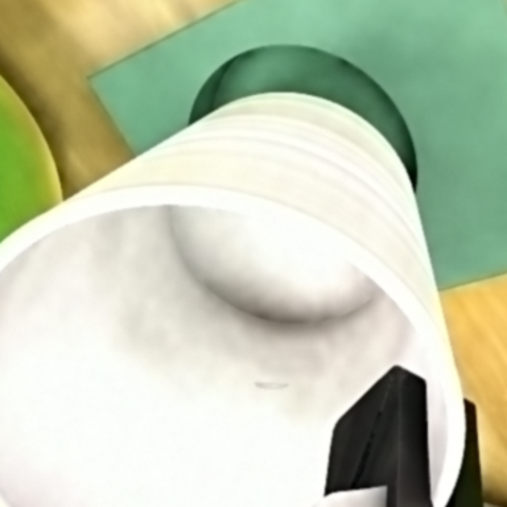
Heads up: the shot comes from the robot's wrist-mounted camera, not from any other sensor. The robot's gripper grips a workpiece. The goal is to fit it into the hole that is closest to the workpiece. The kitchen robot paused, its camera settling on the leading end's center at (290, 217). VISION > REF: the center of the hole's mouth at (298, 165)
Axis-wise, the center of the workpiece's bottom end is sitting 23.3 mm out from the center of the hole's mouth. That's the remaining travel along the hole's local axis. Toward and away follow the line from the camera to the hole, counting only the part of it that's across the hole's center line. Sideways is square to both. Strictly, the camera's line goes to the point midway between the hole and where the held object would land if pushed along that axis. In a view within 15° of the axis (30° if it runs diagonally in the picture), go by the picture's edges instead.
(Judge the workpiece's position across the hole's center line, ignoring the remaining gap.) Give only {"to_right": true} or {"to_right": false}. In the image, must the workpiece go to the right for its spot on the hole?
{"to_right": false}

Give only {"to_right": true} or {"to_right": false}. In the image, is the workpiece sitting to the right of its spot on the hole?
{"to_right": true}

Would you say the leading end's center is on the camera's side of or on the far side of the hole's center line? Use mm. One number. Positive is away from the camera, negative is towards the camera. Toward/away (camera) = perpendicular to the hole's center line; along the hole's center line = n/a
0.3

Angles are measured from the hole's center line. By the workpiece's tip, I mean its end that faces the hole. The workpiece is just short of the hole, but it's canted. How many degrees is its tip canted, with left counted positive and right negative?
+4.9°

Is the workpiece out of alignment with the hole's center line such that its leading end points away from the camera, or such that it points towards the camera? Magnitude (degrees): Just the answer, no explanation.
away, 11.5 deg

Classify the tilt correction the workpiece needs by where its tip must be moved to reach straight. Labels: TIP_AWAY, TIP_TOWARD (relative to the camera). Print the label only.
TIP_TOWARD
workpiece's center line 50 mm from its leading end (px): (251, 317)
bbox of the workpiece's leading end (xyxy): [165, 91, 416, 326]
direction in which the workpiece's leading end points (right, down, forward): [0.03, -0.39, 0.92]
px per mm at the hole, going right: 3.6
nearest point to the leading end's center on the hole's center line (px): (270, 202)
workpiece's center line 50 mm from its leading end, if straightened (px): (206, 339)
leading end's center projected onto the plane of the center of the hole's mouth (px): (316, 179)
